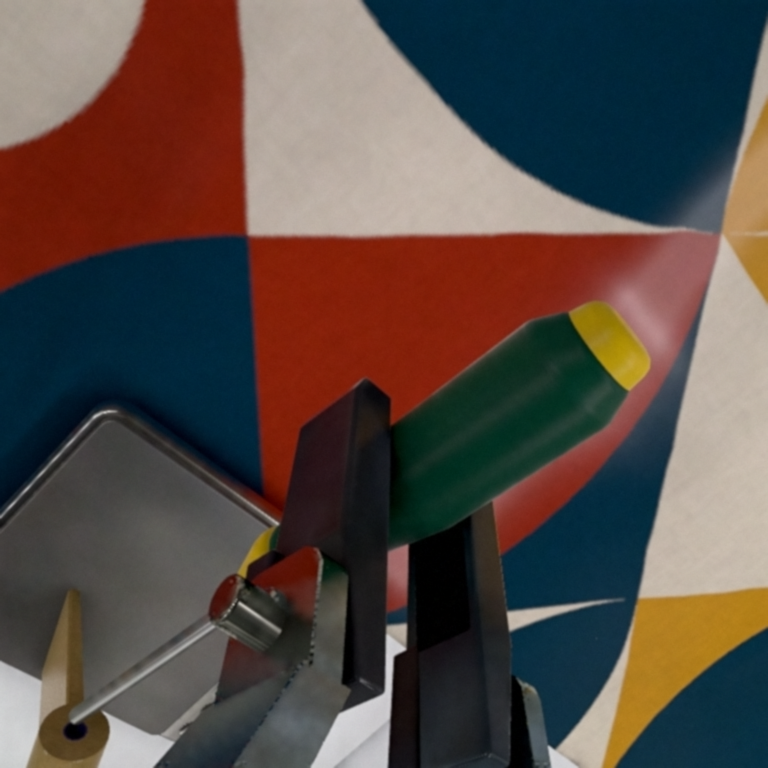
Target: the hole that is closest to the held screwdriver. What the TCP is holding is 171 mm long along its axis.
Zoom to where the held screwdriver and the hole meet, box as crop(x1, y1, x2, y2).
crop(0, 608, 160, 768)
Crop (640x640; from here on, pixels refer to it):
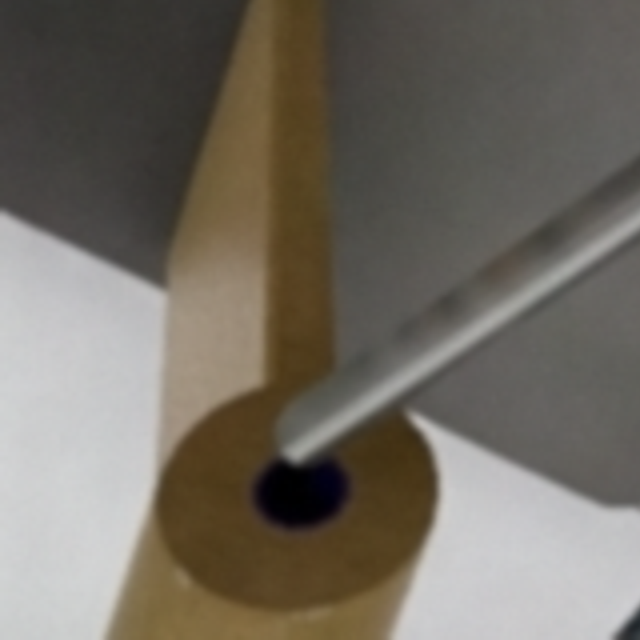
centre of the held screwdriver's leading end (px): (301, 436)
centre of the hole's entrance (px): (301, 490)
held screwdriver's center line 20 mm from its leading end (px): (464, 322)
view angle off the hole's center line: 40°
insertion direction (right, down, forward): [-0.39, 0.87, 0.29]
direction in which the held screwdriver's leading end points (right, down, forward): [-0.72, 0.57, 0.40]
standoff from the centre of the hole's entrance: 6 mm
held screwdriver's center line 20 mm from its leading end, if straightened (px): (379, 214)
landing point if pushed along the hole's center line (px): (278, 501)
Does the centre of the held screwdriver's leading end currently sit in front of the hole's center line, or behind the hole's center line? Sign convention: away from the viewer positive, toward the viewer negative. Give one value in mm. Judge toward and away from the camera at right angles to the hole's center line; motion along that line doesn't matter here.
-1
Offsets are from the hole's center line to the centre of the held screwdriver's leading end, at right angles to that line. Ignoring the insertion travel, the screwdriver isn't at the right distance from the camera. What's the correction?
Move it farther from the camera.
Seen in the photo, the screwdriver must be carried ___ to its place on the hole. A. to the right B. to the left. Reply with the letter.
A
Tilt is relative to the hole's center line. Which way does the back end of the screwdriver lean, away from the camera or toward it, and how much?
Toward the camera, 16 degrees.
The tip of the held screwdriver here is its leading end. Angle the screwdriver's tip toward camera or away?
toward
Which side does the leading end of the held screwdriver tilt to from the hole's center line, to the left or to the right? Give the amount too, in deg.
21° left
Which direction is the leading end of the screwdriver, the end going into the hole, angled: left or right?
left
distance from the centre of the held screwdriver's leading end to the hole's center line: 2 mm
